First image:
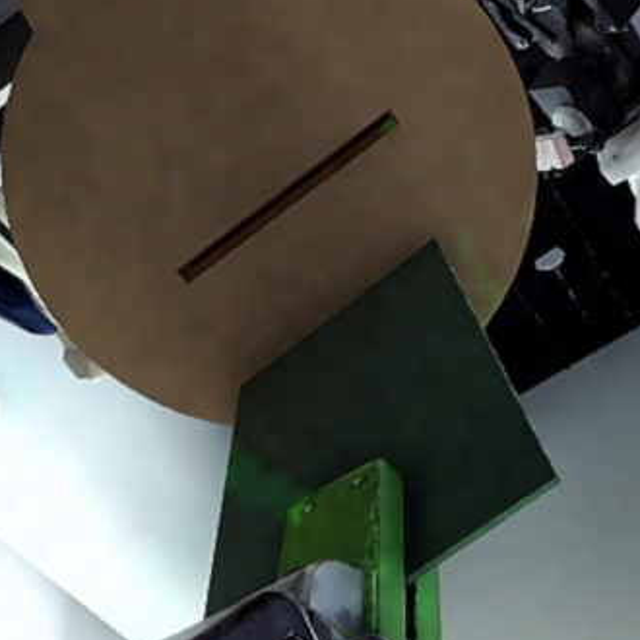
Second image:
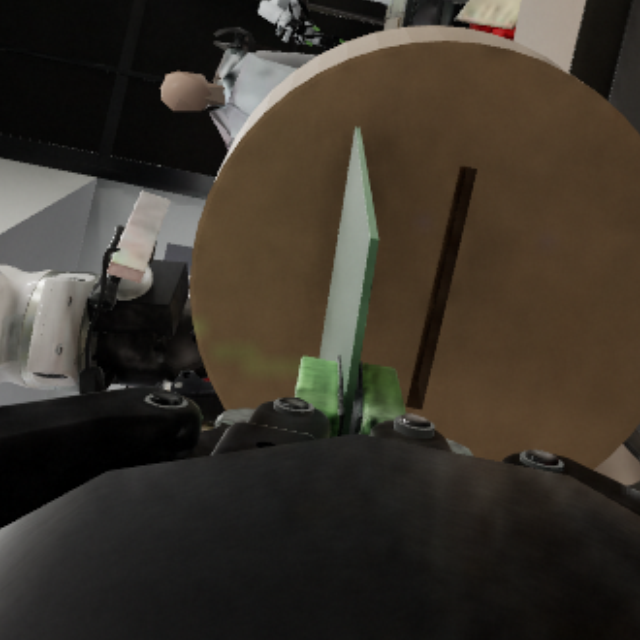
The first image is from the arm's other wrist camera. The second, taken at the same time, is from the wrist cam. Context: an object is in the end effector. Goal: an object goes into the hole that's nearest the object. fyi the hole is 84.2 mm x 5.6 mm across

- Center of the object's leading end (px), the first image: (336, 315)
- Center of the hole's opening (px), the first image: (287, 197)
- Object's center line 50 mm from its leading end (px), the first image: (343, 396)
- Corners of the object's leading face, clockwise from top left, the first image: (239, 386), (434, 237), (437, 241), (243, 389)
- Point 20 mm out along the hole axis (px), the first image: (290, 211)
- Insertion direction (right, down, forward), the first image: [-0.18, -0.34, 0.92]
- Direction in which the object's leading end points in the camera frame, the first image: [-0.11, -0.41, 0.91]
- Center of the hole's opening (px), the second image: (441, 289)
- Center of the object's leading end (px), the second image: (337, 254)
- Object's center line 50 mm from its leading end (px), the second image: (337, 315)
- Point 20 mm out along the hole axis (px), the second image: (448, 318)
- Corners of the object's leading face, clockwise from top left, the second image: (355, 127), (360, 127), (320, 381), (315, 380)
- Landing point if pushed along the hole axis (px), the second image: (338, 238)
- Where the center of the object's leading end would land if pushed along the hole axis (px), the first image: (332, 302)
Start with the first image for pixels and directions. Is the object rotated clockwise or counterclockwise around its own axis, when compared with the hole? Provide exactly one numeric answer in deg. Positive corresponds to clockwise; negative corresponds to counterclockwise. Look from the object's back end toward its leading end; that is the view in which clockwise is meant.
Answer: -3
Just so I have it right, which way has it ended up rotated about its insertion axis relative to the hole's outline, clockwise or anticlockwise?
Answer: Anticlockwise
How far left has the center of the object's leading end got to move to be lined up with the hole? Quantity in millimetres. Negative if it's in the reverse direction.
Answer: +4.7
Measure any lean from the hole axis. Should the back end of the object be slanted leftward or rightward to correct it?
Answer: It should be slanted rightward.
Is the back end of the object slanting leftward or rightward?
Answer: It slants leftward.
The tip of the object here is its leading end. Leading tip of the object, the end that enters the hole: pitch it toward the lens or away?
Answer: Away
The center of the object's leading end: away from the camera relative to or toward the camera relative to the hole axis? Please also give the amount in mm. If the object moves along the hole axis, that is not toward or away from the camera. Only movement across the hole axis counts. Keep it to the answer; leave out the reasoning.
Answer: Away, 37.9 mm
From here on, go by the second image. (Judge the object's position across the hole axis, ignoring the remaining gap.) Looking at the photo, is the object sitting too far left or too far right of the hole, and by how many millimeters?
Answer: Too far left, 31.2 mm
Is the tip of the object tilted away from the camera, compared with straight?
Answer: Yes
